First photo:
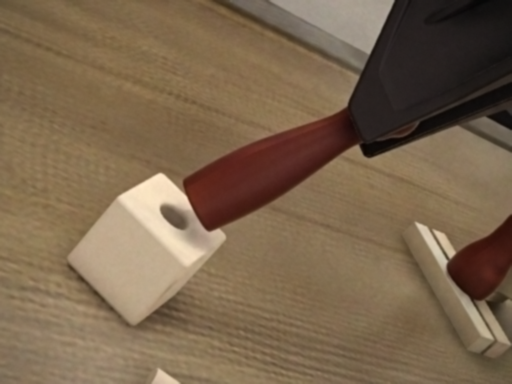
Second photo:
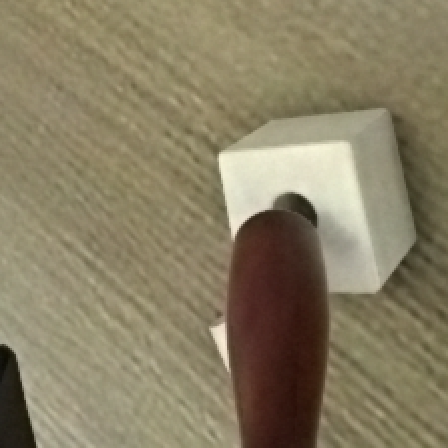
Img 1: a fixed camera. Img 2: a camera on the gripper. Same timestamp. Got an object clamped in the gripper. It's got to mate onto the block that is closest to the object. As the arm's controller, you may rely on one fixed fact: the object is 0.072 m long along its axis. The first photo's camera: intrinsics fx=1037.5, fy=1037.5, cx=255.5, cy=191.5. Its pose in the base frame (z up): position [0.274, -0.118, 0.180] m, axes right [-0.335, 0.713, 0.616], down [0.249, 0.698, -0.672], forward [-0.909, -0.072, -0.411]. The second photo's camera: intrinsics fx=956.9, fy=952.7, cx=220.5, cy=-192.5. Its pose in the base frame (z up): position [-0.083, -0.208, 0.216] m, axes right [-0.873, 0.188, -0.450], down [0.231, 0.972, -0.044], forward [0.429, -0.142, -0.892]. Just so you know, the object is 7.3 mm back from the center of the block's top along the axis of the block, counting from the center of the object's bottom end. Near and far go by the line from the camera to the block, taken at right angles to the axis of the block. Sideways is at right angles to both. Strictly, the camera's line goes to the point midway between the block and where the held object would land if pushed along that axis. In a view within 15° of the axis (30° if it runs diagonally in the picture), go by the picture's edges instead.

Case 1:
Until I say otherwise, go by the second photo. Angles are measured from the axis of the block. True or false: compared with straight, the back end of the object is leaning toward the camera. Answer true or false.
true
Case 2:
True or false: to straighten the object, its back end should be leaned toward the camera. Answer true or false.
false
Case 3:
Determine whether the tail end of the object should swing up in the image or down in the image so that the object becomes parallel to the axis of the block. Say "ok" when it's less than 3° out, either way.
Up
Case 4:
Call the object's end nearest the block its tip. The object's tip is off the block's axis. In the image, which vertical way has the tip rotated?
Up
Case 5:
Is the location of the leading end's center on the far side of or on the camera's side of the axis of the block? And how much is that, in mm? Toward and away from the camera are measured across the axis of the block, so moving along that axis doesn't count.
Far side, 2 mm
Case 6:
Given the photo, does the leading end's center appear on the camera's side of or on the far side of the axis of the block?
Far side
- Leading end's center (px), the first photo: [195, 206]
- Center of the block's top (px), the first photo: [175, 216]
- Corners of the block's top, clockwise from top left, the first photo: [117, 194], [162, 170], [229, 236], [190, 267]
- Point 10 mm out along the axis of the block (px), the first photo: [195, 193]
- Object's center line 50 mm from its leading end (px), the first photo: [349, 129]
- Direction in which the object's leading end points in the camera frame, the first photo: [-0.89, 0.44, 0.07]
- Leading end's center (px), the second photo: [277, 246]
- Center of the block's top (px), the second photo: [293, 220]
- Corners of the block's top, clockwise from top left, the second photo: [214, 152], [347, 140], [379, 294], [240, 296]
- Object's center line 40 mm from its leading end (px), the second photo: [285, 416]
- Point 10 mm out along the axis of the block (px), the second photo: [273, 238]
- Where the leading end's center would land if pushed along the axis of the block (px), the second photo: [291, 233]
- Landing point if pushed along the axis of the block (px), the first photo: [180, 222]
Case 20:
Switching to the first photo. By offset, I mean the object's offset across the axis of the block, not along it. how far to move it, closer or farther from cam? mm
farther, 1 mm
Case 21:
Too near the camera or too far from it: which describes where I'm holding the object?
Too near the camera.
